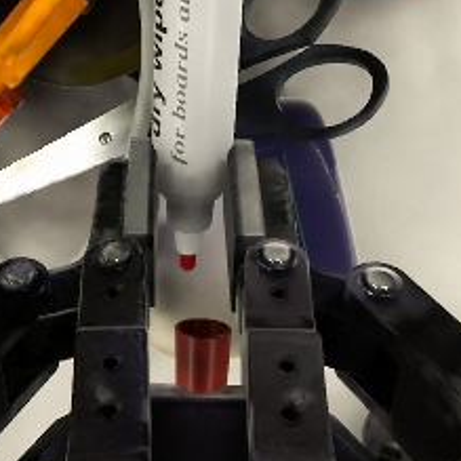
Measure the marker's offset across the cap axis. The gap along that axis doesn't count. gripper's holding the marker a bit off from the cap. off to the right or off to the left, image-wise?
to the left
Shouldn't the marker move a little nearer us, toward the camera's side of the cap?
No
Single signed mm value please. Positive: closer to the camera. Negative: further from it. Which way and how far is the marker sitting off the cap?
3.9
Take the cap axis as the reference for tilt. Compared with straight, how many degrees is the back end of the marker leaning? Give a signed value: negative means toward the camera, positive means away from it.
-19°
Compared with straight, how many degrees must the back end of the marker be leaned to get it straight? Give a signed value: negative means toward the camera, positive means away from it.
+19°
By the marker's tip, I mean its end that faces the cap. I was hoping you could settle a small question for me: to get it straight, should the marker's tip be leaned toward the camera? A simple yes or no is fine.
Yes
